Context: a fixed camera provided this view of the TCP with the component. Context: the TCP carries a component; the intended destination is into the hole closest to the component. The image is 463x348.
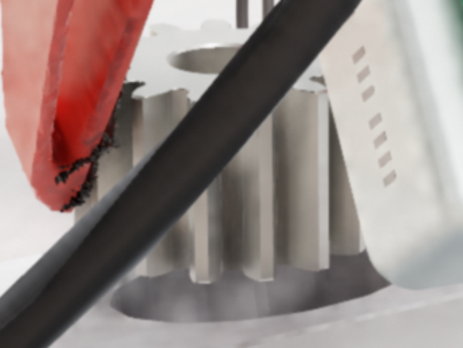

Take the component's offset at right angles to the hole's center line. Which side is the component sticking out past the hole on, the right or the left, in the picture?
left
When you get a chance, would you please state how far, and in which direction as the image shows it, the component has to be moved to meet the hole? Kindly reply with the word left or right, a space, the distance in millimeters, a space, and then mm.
right 4.5 mm
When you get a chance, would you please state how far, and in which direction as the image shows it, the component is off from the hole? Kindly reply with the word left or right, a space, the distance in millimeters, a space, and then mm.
left 4.5 mm
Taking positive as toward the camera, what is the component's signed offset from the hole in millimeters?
-6.3 mm
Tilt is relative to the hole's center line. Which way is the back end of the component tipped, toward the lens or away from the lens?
Toward the lens
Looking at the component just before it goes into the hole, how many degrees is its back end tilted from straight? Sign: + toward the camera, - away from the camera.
+6.4°
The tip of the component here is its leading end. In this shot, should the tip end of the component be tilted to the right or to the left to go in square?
It should be tilted to the right.
